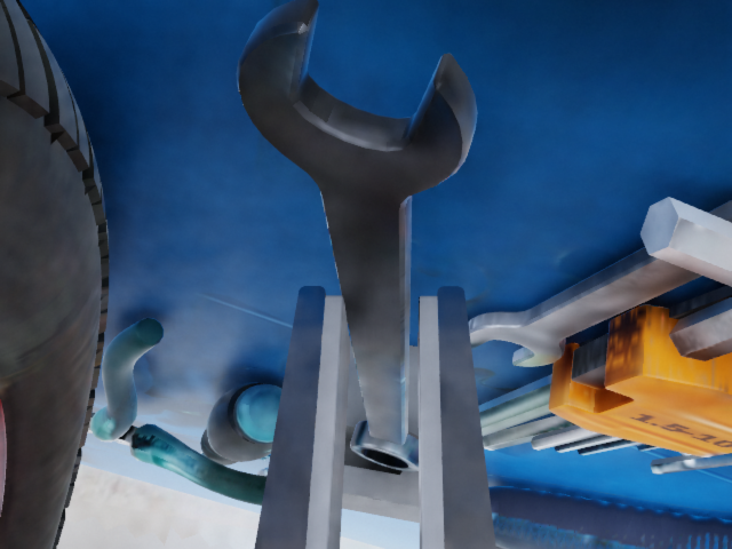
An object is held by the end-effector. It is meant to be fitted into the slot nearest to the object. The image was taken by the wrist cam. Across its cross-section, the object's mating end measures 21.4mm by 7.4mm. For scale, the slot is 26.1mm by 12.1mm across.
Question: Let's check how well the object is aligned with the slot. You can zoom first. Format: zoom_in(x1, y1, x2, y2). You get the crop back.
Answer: zoom_in(280, 279, 550, 549)
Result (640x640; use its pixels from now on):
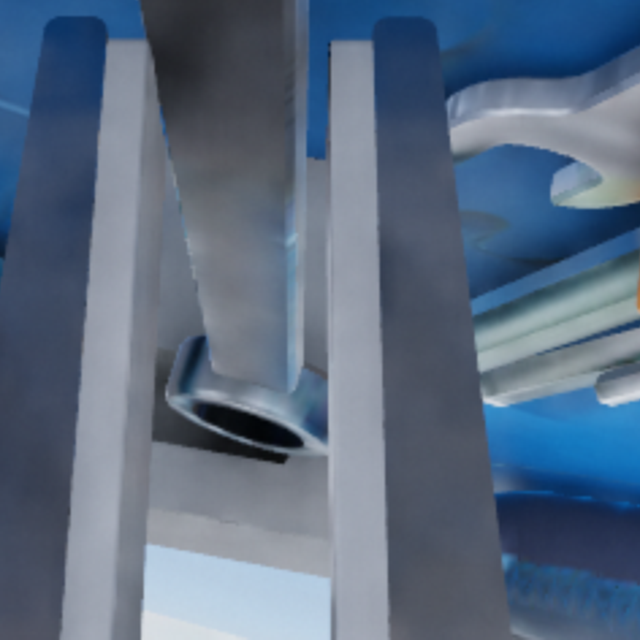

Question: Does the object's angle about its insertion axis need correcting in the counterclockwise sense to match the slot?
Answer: Yes.

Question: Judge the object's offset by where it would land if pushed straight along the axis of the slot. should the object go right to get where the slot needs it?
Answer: no

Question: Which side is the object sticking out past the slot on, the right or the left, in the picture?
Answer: right

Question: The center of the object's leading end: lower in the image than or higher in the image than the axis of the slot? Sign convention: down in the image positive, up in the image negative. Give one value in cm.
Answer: 0.34

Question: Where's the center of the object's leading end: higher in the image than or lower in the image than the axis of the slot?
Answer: Lower

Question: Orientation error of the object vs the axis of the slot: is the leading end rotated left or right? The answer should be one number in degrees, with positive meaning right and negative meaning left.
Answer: -1

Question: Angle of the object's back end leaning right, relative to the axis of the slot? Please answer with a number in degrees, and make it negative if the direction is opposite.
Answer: 1

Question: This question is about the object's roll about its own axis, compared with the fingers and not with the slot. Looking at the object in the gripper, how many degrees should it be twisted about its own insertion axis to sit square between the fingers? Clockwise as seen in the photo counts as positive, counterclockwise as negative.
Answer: -16°

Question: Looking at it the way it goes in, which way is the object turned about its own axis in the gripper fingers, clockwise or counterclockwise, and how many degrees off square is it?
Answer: 16° clockwise

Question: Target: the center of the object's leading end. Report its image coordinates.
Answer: [260, 418]

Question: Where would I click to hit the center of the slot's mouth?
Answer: [198, 401]

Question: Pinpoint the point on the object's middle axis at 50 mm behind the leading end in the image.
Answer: [245, 301]

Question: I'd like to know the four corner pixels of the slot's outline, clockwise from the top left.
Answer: [111, 339], [305, 372], [289, 465], [91, 429]

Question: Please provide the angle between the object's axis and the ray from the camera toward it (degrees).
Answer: 13°

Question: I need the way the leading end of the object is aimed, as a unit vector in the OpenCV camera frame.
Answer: [0.06, 0.46, 0.89]

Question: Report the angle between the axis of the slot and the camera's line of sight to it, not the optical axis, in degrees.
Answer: 14°

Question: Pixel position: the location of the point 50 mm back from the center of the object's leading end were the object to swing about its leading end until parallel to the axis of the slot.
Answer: [237, 303]

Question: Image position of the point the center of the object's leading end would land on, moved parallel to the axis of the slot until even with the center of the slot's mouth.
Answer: [262, 426]

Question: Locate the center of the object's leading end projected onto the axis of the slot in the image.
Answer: [195, 392]
